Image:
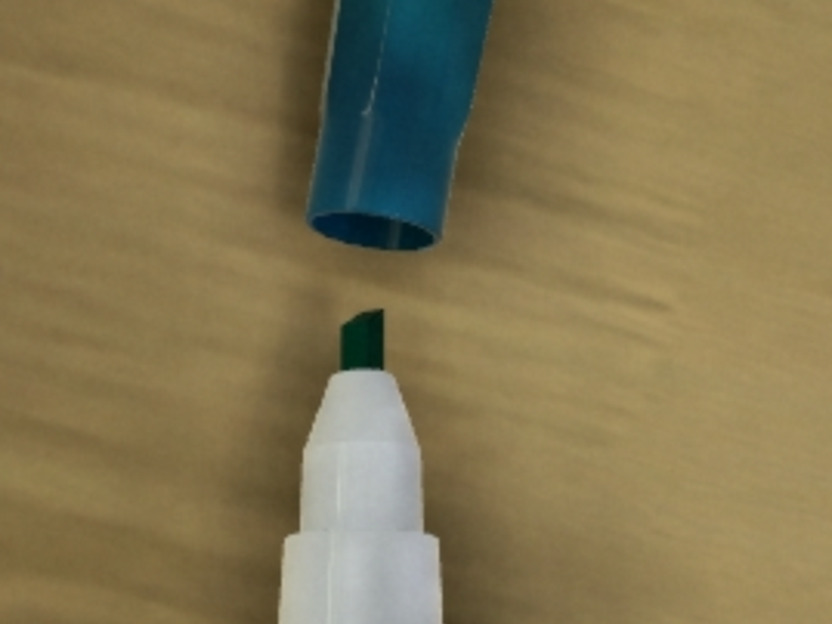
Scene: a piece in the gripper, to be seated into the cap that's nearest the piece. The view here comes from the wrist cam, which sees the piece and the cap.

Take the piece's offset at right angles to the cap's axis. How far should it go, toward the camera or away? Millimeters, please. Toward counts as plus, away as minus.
-2.6 mm

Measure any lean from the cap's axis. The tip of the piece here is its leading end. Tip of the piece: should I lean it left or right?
Right.

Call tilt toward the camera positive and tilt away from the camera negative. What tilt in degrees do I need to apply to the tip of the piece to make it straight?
+4°

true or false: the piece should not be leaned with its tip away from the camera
true

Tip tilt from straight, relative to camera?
4° away from the camera.

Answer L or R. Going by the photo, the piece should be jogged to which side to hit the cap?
L

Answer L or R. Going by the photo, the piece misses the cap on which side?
R
